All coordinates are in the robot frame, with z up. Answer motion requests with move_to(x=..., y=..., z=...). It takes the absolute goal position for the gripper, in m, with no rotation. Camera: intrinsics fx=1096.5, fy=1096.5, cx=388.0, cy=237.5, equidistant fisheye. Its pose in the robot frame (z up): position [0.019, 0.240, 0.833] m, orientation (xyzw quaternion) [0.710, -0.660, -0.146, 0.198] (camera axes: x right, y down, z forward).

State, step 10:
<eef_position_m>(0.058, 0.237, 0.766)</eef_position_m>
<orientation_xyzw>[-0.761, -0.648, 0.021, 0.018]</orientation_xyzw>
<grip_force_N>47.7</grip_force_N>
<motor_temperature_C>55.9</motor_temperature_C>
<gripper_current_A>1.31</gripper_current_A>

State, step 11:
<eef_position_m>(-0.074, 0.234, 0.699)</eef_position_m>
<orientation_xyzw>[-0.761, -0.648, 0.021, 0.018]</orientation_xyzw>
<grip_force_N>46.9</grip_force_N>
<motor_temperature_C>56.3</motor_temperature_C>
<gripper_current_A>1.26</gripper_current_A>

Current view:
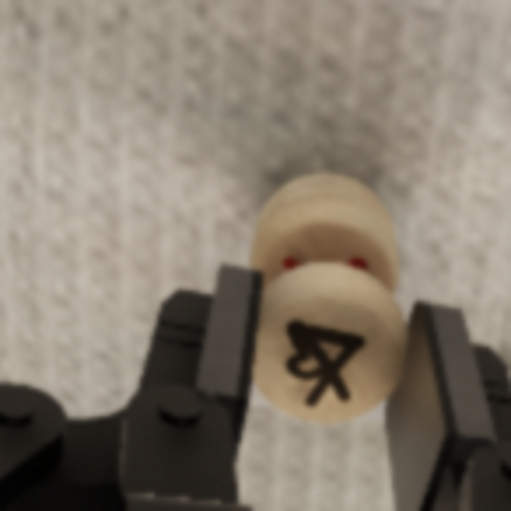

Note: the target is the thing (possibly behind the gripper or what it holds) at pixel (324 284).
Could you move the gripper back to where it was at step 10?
move_to(x=0.058, y=0.237, z=0.766)

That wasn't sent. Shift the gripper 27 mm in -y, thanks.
move_to(x=-0.074, y=0.207, z=0.699)

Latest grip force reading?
46.9 N
